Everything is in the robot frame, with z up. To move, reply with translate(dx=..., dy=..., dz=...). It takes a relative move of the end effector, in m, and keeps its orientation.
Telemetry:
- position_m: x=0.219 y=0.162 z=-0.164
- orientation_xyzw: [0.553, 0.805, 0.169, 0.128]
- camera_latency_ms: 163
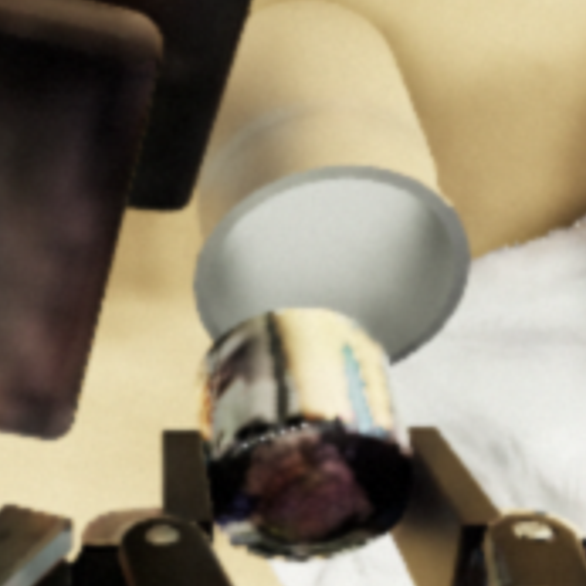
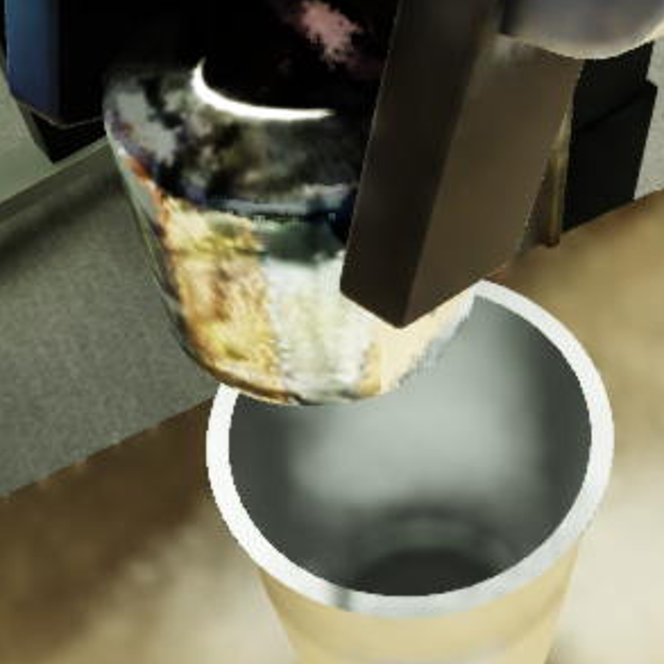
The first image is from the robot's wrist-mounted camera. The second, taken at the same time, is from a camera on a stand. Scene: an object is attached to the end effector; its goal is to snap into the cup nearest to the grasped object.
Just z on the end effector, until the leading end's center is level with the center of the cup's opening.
translate(dx=0.000, dy=0.000, dz=-0.028)
